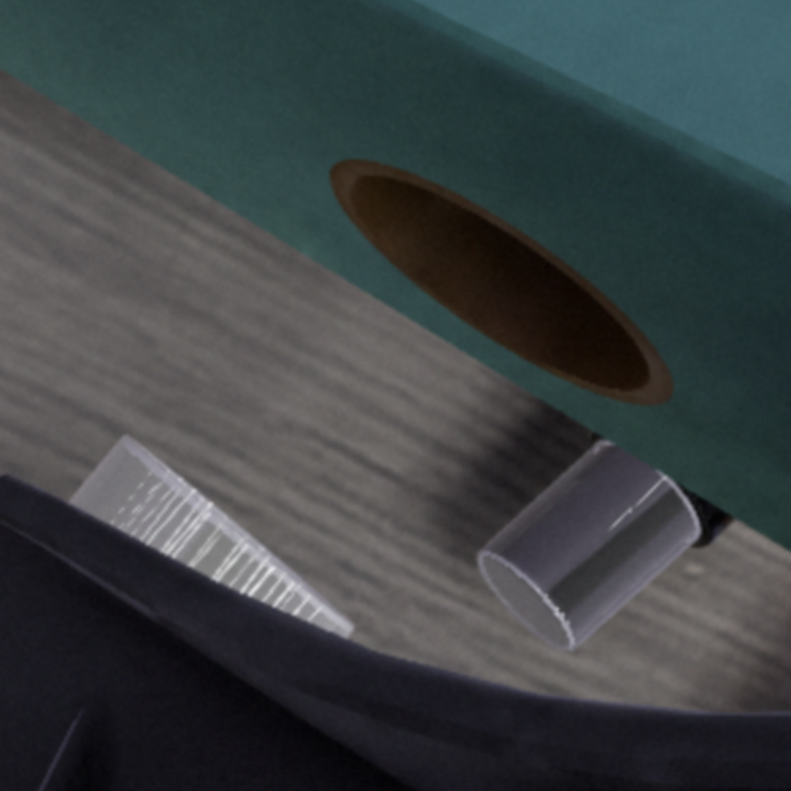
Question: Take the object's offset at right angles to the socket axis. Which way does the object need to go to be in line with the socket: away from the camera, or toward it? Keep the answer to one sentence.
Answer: It needs to go toward the camera.
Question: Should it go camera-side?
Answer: Yes.
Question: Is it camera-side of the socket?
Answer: No.
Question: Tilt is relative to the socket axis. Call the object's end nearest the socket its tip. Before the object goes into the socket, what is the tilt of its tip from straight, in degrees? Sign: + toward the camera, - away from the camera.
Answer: +3°
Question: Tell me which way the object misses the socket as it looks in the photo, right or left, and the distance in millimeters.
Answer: Left, 4.9 millimeters
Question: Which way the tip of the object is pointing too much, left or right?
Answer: It points too much to the right.
